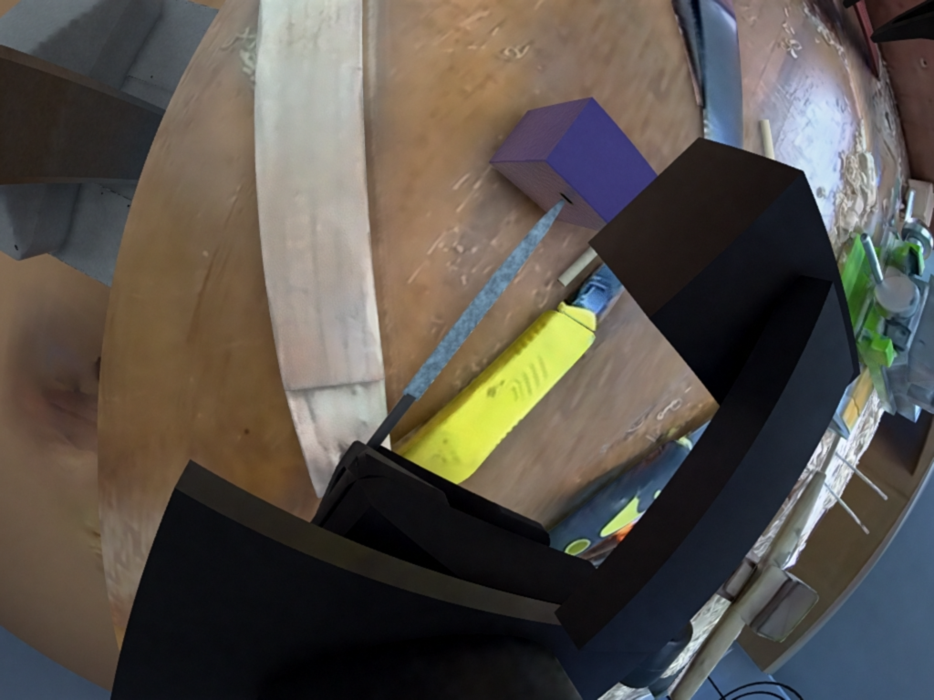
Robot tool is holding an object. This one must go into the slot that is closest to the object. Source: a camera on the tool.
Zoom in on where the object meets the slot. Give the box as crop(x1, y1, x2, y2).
crop(510, 190, 620, 300)
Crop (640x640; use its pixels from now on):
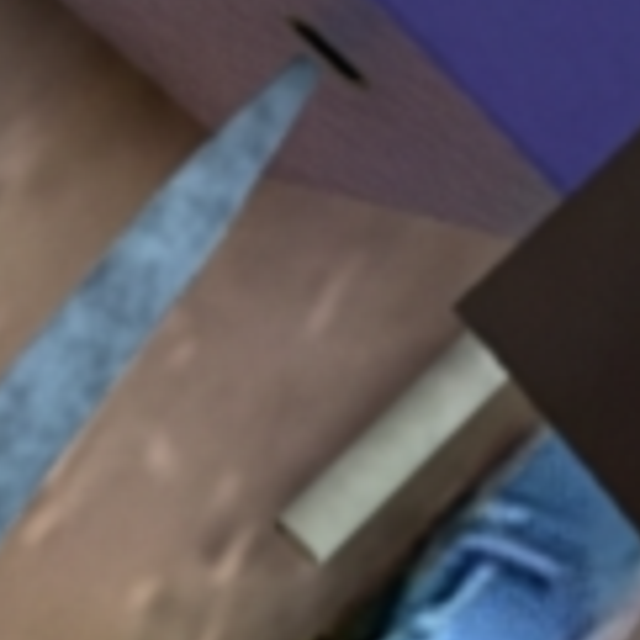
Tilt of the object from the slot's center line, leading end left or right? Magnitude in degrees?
Right, 3 deg
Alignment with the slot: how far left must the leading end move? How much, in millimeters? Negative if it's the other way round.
-0.5
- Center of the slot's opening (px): [328, 52]
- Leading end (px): [310, 62]
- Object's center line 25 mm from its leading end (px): [53, 388]
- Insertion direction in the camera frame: [0.57, -0.81, -0.15]
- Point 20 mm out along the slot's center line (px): [138, 323]
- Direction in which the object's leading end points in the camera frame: [0.61, -0.78, -0.12]
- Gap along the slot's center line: 1.1 mm
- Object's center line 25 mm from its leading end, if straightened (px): [71, 404]
